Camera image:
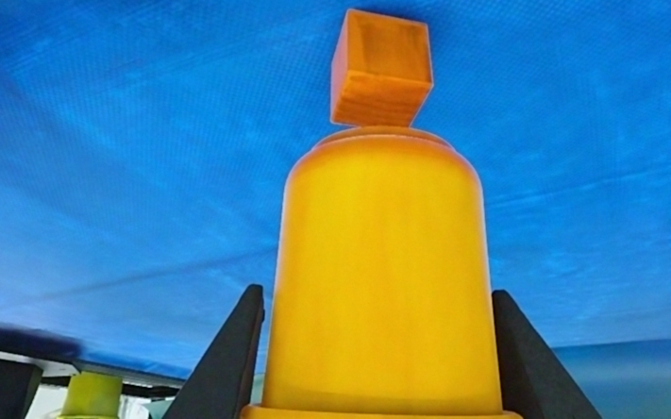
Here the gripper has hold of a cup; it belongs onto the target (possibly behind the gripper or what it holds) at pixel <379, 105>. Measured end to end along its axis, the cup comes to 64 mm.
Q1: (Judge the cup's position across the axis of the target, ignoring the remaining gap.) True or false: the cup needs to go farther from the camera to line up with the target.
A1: True
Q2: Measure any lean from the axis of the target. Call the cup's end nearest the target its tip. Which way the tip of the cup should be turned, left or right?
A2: It should be turned to the left.
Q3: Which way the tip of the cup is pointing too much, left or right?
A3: It points too much to the right.
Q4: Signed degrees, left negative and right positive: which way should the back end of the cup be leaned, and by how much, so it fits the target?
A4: +3°
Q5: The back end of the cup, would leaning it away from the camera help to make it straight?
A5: No
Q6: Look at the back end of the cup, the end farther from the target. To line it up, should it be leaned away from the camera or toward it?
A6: Toward it
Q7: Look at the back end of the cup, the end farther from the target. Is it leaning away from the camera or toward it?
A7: Away
